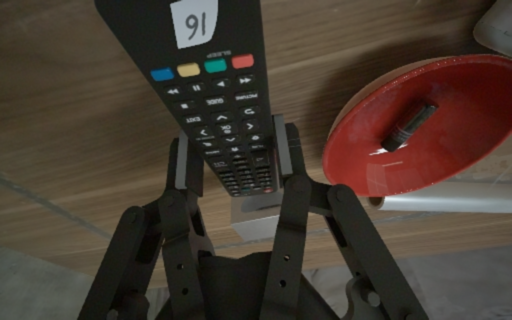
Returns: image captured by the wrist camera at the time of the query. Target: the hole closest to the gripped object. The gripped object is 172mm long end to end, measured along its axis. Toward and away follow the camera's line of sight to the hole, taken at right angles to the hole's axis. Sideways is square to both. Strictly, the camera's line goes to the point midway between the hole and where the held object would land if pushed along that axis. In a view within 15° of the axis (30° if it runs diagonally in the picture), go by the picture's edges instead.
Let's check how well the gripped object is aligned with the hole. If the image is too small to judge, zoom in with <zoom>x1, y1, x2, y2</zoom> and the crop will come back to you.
<zoom>80, 0, 330, 250</zoom>
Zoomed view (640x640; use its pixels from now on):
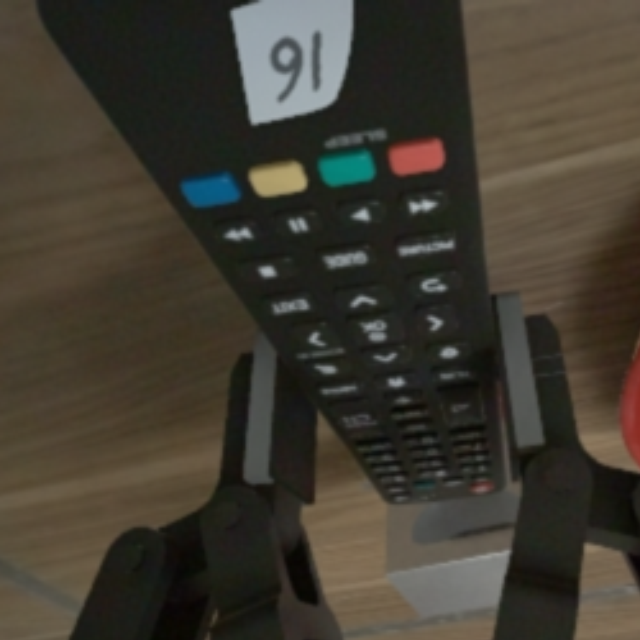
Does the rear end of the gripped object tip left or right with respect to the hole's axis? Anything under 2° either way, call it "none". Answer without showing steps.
right
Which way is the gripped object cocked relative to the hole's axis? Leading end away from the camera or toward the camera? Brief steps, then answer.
Leading end at (446, 485)
50 mm back along its center line: (423, 419)
If it were straight, that would be at (395, 396)
The difference has a component of 29.6 px toward the camera
At about 2.34 px/mm, that's 29.6 / 2.34 = 12.6 mm
Its rear end leans asin(12.6 / 50) = 15° that way, so its leading end points away from the camera
Answer: away
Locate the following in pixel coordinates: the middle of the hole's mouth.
(467, 514)
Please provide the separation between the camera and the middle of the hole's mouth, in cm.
22.6 cm
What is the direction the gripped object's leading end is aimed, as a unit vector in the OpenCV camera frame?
[0.13, 0.50, 0.86]
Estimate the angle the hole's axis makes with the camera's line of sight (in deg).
34
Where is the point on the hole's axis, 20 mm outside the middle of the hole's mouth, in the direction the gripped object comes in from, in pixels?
(452, 486)
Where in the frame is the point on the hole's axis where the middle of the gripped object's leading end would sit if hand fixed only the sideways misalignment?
(451, 484)
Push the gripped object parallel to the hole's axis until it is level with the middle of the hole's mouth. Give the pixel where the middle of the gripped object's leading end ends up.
(462, 515)
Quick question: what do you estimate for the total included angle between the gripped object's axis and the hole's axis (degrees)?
15
